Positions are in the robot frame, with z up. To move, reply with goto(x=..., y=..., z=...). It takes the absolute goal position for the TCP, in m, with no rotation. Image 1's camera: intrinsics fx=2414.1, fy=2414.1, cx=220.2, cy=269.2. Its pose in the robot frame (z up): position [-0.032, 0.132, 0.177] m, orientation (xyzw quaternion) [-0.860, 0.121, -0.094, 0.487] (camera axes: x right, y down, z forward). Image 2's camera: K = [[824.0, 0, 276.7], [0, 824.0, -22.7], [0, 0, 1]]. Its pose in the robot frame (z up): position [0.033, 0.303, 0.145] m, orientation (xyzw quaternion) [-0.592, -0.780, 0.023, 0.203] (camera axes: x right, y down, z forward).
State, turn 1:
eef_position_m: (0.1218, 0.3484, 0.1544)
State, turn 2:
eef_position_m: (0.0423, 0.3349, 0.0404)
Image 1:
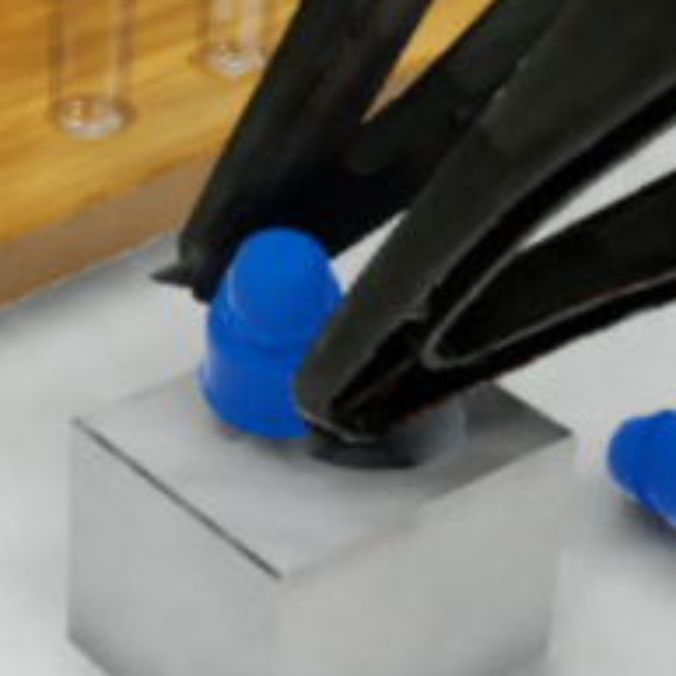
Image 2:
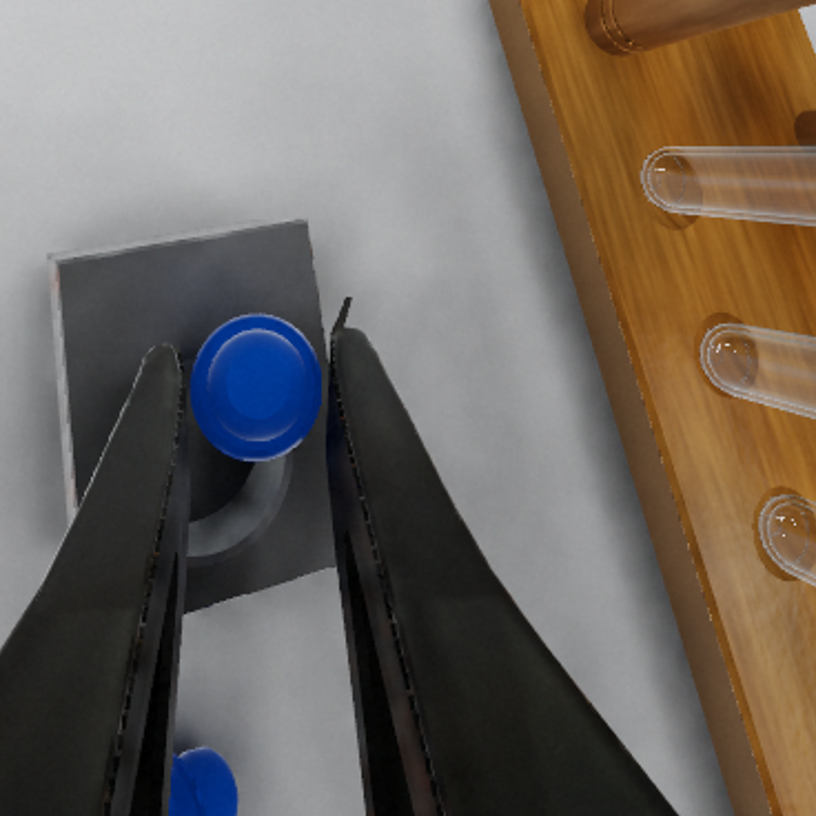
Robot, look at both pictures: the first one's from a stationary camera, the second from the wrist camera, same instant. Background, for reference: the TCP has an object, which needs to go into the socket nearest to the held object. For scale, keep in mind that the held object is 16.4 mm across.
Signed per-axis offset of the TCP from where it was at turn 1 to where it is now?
(-0.0795, -0.0135, -0.1140)
